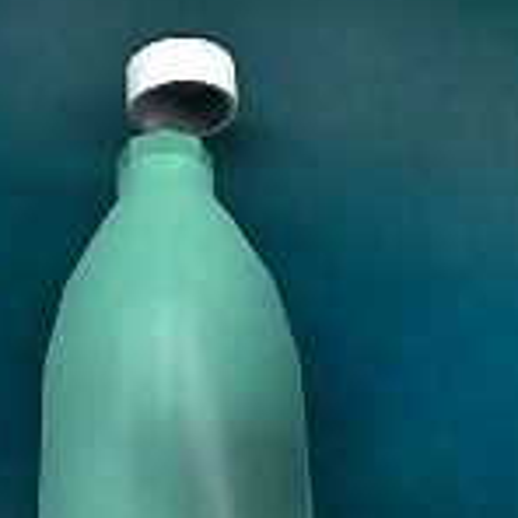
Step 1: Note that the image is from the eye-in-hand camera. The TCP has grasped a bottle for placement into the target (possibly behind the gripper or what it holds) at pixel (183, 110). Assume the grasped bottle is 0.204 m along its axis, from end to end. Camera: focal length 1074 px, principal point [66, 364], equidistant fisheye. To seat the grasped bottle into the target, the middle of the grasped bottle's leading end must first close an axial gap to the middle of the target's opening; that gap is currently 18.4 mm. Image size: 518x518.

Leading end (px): [164, 159]
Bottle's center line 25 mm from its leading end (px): [167, 236]
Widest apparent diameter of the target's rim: 95 px
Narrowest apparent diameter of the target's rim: 51 px
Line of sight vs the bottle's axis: 51°
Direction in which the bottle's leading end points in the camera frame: [0.02, -0.88, 0.47]
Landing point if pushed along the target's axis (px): [161, 102]
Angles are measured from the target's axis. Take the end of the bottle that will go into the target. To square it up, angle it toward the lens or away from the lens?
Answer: Toward the lens
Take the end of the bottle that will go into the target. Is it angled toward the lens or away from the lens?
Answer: Away from the lens
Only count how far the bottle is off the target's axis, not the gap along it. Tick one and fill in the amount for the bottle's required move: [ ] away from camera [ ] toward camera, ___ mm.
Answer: Away from camera, 4.9 mm
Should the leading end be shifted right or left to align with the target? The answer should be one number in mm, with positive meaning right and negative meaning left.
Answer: 5.7
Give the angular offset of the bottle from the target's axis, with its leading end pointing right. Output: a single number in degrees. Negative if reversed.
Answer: 0
